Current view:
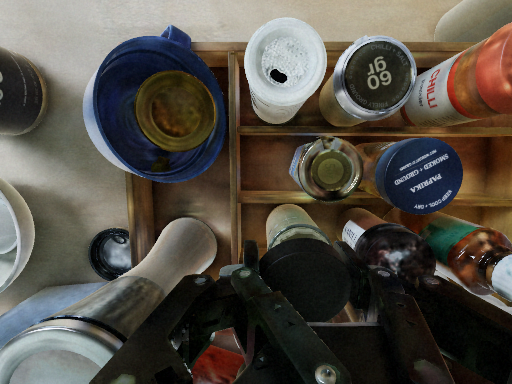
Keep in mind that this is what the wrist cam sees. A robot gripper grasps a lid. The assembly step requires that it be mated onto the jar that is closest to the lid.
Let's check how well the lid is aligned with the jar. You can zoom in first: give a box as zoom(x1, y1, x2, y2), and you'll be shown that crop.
zoom(170, 150, 380, 360)
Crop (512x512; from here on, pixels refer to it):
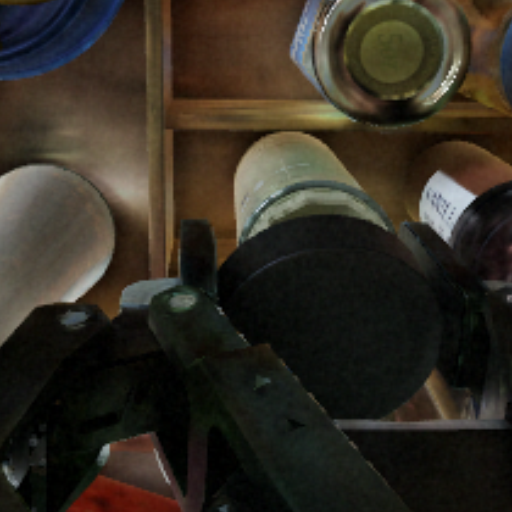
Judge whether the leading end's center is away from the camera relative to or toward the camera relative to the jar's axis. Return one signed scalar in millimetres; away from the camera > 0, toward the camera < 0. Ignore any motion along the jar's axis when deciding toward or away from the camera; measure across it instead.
-8.6
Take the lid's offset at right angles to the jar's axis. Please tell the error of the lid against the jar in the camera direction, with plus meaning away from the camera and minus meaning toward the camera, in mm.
-8.6 mm
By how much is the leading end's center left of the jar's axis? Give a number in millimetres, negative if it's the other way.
4.9
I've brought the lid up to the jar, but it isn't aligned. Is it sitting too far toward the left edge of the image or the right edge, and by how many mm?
The left edge, 4.9 mm
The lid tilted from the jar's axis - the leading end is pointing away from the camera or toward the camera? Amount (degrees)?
Toward, 15°
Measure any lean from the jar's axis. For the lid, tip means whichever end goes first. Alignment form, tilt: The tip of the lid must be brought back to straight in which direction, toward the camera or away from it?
The tip must be brought back 15° away from the camera.
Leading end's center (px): [315, 310]
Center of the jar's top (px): [323, 272]
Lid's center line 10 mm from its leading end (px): [325, 341]
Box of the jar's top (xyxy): [246, 198, 401, 346]
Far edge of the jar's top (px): [347, 342]
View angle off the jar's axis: 23°
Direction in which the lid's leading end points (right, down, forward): [-0.06, -0.37, 0.93]
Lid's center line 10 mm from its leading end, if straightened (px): [322, 331]
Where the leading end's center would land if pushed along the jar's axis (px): [296, 250]
